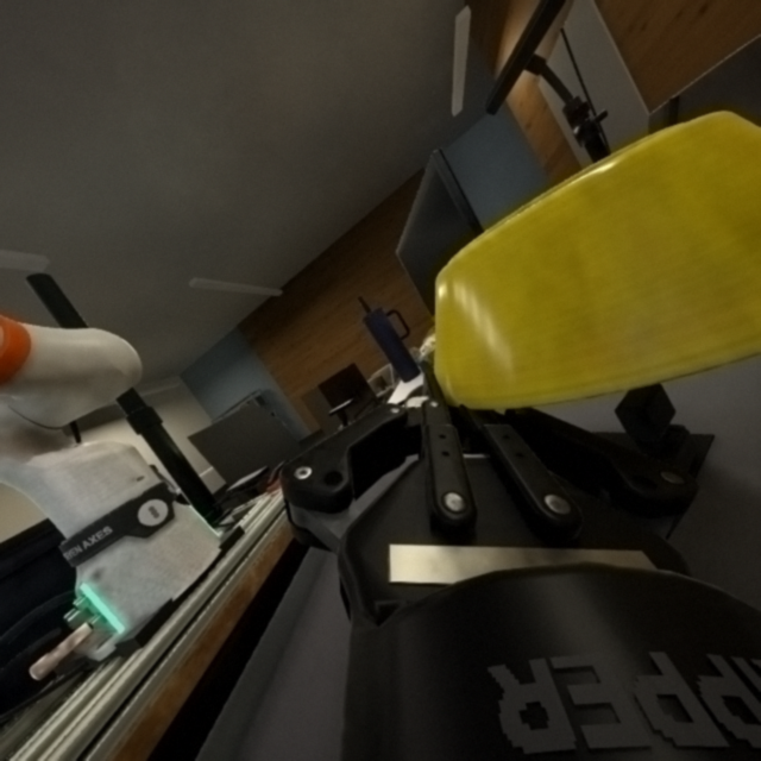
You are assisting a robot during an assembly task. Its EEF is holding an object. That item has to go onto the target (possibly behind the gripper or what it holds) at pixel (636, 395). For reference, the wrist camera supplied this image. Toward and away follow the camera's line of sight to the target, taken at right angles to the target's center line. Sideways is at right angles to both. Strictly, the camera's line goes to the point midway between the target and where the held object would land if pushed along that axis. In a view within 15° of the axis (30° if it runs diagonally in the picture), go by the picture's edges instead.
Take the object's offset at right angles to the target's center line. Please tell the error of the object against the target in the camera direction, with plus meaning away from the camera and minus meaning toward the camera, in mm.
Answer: -18 mm
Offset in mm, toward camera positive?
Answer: 18 mm
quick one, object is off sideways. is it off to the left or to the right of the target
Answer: to the left
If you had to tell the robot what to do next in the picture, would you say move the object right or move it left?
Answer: I'd say move it right.
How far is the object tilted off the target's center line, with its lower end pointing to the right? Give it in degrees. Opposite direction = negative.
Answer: -7
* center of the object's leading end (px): (585, 330)
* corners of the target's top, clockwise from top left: (630, 384), (660, 380), (642, 408), (612, 410)
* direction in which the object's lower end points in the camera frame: [0.43, 0.89, 0.12]
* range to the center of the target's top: 22.8 cm
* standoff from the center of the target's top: 55 mm
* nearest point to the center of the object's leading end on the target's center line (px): (593, 318)
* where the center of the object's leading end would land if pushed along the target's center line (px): (632, 413)
